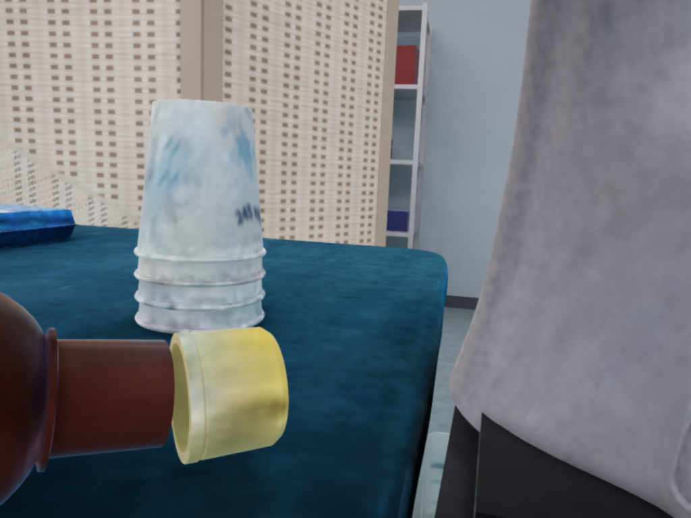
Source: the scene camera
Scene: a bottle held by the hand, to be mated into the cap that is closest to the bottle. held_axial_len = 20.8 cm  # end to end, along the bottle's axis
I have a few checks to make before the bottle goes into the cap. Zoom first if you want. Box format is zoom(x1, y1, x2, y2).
zoom(30, 268, 280, 518)
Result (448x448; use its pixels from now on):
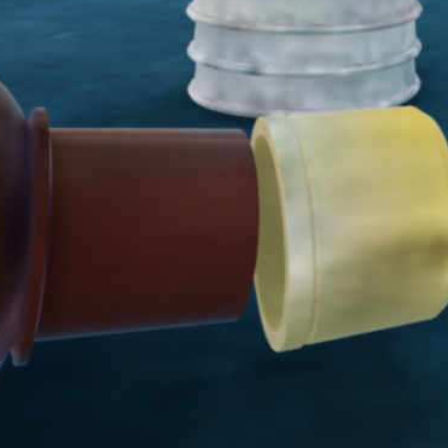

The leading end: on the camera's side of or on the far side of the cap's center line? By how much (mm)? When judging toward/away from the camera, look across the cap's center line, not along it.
camera's side, 0.5 mm

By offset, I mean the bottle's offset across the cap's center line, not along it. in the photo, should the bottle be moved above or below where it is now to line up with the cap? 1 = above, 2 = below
2

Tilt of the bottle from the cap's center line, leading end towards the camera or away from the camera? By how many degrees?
away, 7.1°

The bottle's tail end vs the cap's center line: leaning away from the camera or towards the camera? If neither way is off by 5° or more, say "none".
towards

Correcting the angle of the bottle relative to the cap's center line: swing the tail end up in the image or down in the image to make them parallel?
down

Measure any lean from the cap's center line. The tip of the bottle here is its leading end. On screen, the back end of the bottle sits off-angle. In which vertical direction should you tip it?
Down
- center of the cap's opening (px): (266, 231)
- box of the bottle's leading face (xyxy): [212, 128, 261, 320]
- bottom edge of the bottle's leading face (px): (233, 321)
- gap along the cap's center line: 4.0 mm
